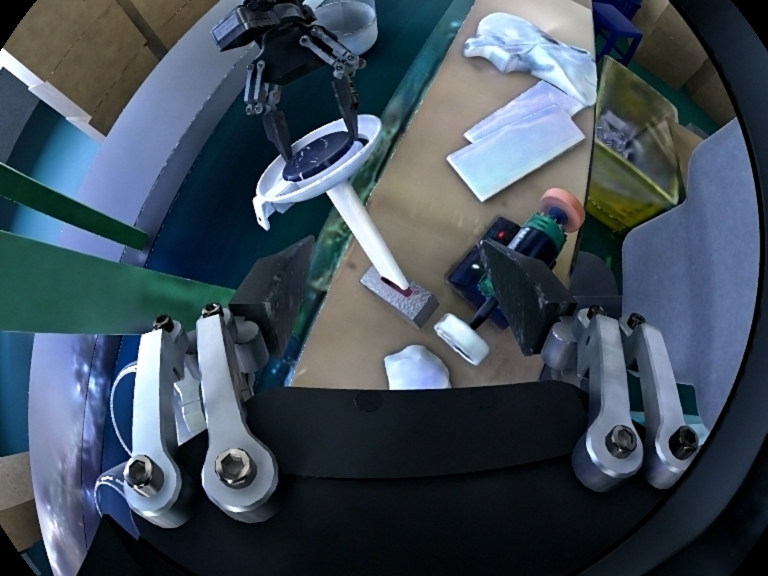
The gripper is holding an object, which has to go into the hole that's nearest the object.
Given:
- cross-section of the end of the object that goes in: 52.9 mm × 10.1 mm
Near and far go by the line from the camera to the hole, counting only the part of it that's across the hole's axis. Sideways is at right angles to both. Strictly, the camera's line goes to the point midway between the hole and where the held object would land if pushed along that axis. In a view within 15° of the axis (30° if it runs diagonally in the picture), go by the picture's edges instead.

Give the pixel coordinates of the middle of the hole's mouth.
[396, 284]
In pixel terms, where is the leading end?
[394, 279]
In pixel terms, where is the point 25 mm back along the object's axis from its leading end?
[387, 267]
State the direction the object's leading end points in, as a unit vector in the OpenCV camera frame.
[0.38, 0.57, 0.73]
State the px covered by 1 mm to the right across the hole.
0.7
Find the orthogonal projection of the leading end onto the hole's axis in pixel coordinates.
[392, 279]
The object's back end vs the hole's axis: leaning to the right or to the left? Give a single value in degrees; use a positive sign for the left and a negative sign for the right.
-5
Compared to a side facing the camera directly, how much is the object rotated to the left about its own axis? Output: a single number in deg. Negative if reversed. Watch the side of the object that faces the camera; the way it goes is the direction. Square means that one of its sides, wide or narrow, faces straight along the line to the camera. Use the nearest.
-20
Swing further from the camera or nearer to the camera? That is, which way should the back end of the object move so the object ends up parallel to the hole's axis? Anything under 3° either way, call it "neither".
Nearer
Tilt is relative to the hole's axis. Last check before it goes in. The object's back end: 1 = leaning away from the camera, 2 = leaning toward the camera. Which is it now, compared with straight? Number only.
1
